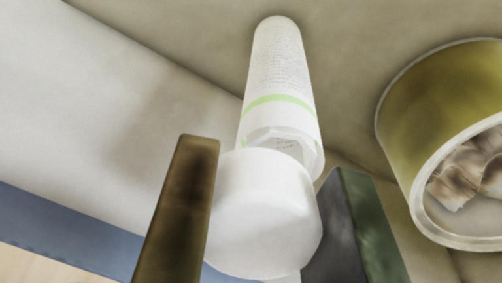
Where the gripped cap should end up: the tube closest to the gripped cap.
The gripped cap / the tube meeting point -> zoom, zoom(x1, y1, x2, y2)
zoom(160, 33, 410, 283)
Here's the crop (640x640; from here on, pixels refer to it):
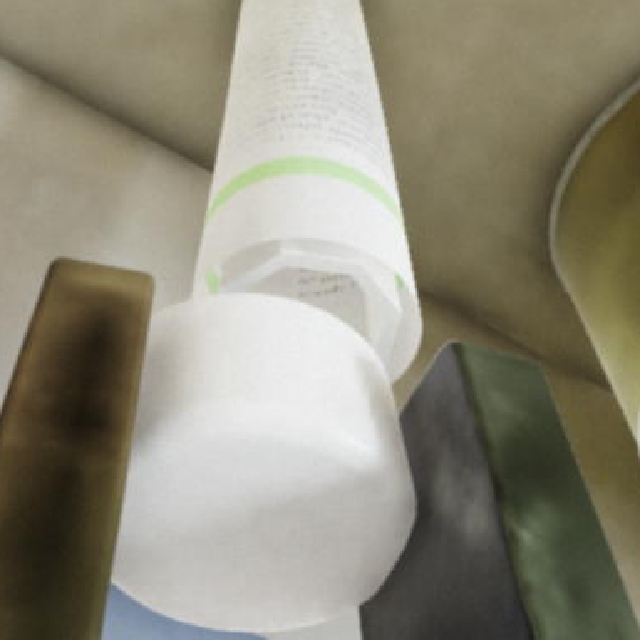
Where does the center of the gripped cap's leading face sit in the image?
(246, 407)
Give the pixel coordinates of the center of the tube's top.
(303, 331)
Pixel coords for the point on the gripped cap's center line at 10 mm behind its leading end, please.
(247, 498)
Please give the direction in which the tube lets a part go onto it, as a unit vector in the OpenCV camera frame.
[0.06, -0.60, 0.80]
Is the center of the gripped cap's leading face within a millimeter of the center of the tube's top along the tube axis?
No
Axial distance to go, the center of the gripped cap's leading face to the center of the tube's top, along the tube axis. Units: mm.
14.3 mm
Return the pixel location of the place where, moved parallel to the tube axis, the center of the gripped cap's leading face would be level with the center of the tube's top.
(253, 302)
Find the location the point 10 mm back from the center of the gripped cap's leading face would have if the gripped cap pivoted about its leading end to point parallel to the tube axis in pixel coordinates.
(241, 504)
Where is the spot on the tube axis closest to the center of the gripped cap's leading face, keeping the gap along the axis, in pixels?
(306, 438)
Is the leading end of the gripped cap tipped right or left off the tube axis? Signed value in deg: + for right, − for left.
-3
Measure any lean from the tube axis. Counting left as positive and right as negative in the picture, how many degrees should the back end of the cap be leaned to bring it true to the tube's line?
3°
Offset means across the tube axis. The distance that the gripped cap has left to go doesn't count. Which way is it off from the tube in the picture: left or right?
Left
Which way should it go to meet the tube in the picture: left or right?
Right
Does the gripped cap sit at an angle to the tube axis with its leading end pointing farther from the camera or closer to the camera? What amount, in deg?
Farther, 4°
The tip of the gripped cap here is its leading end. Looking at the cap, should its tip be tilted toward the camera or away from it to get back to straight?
toward
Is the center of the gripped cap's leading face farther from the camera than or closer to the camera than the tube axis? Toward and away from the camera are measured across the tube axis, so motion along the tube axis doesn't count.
Closer
